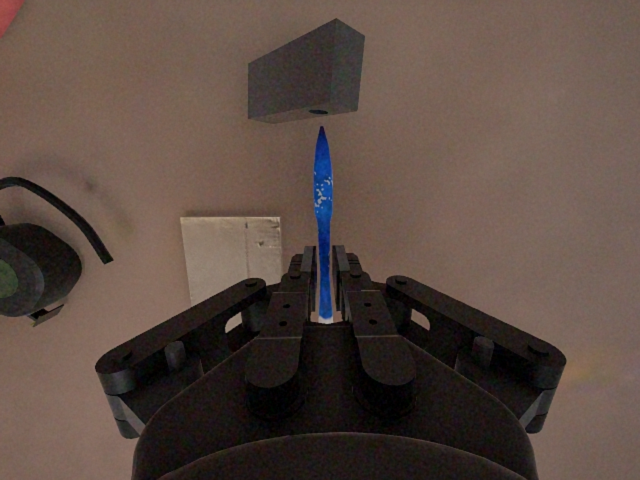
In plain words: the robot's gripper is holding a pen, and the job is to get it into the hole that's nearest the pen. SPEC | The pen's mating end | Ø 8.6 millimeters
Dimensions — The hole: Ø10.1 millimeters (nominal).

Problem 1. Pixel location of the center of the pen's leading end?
(321, 126)

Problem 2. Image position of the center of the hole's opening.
(318, 112)

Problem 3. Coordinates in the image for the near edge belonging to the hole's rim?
(318, 109)

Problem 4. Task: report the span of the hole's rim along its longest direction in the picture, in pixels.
20 px

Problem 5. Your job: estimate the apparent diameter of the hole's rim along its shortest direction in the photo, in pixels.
4 px

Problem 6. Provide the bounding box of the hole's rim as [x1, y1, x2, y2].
[308, 109, 328, 114]

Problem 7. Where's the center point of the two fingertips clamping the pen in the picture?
(324, 265)

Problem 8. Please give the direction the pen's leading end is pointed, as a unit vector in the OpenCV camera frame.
[-0.02, -0.97, -0.25]

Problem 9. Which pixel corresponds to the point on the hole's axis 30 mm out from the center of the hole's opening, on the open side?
(314, 172)

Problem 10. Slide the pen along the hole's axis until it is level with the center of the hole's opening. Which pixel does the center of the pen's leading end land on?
(322, 113)

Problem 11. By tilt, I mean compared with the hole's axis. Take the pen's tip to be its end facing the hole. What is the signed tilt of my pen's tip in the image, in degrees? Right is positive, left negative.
-5.5°

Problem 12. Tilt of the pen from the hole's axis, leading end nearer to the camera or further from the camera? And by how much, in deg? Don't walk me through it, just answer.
nearer, 0.5 degrees

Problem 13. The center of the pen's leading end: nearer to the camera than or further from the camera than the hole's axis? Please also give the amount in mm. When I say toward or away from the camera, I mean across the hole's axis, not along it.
Unclear from this view: probably between 0.0 mm and 10.0 mm further. A closer look or another angle would help.

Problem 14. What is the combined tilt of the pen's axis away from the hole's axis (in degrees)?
5.5 degrees
